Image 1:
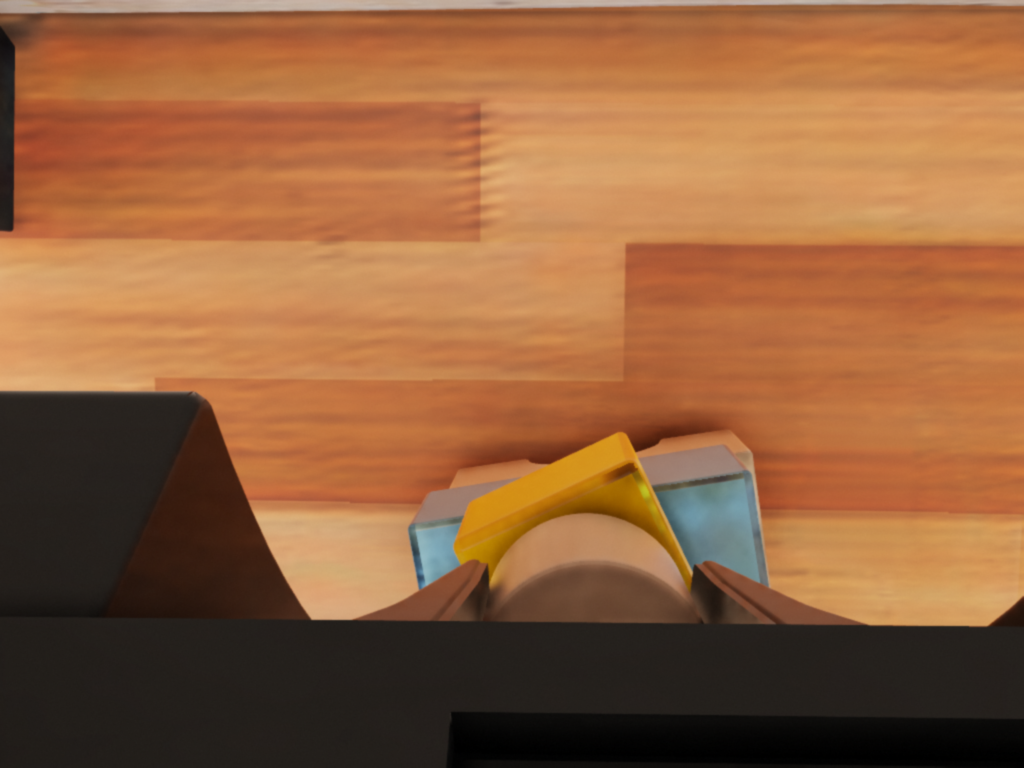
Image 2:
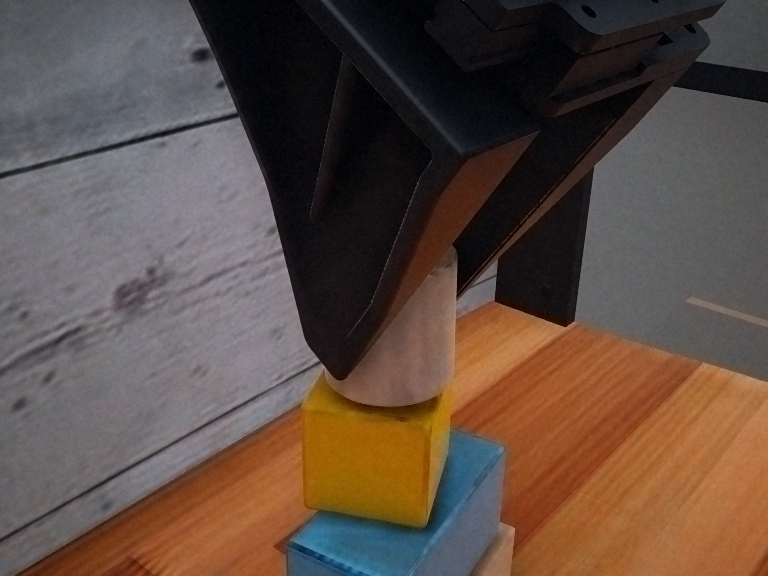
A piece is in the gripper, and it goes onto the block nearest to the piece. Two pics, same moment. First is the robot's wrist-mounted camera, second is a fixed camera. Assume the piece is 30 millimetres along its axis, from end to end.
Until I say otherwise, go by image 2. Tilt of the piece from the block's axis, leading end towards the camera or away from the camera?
towards

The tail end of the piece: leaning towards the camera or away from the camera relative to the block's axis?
away

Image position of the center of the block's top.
[380, 378]

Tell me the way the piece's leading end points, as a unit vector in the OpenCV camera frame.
[0.01, 0.91, 0.42]

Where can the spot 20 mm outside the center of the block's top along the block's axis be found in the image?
[382, 301]

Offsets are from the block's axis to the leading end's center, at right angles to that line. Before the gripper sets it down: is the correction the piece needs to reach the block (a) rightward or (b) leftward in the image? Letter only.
b

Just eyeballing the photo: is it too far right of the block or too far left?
It's too far right.

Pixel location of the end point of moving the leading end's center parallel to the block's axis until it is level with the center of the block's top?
[389, 381]

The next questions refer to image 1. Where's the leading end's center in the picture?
[586, 611]

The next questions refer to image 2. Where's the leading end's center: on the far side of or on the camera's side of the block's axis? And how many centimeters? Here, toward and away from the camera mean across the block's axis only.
camera's side, 0.1 cm

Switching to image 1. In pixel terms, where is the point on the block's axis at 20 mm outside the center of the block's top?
[588, 637]

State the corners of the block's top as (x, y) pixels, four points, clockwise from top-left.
[448, 545], [635, 458], [721, 637], [536, 720]

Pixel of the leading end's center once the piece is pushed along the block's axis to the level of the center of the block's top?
[586, 607]

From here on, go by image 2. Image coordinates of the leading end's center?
[389, 373]

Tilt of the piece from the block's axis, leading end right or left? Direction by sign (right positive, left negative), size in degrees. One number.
2

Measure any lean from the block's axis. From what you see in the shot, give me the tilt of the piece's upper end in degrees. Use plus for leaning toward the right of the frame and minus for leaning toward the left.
-2°

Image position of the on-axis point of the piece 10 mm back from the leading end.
[389, 334]

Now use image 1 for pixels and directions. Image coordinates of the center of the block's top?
[584, 591]
